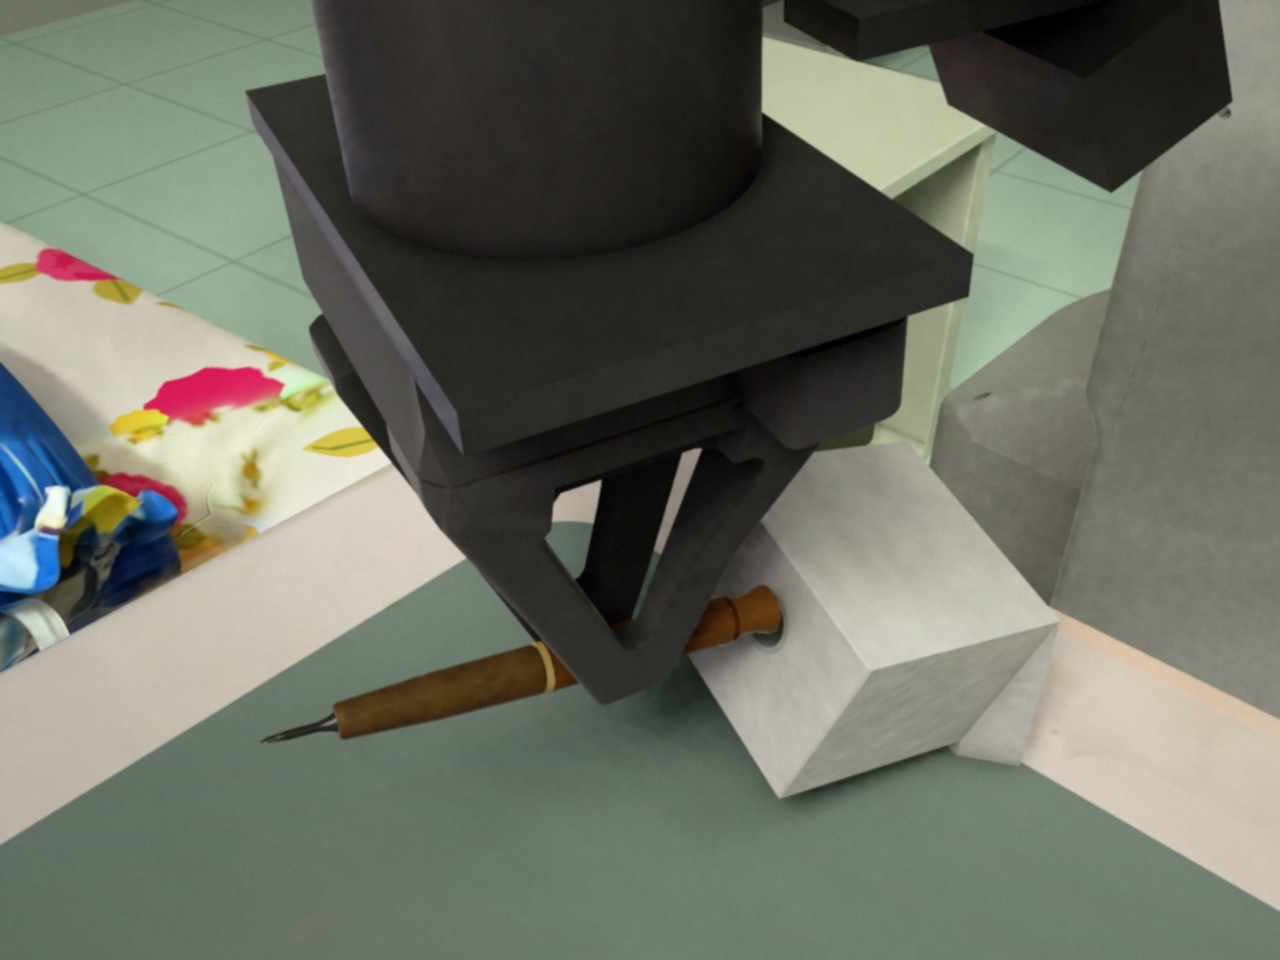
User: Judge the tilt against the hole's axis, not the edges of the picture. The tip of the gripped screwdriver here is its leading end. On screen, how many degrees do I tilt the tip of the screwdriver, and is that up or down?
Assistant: 3°, down
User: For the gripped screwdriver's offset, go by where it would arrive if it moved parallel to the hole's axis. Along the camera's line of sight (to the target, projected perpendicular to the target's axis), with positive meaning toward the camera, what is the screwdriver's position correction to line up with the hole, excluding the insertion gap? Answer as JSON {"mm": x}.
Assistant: {"mm": -8}
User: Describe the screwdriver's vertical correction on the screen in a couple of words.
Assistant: Move it down
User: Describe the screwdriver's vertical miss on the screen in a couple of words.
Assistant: Too far up
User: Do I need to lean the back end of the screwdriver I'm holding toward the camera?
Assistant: Yes.
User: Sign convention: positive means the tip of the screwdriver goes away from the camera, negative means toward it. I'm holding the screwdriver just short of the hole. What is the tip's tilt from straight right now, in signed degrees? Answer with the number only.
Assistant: -12
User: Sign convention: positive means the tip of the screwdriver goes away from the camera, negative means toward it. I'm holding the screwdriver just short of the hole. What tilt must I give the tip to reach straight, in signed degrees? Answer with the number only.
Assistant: 12
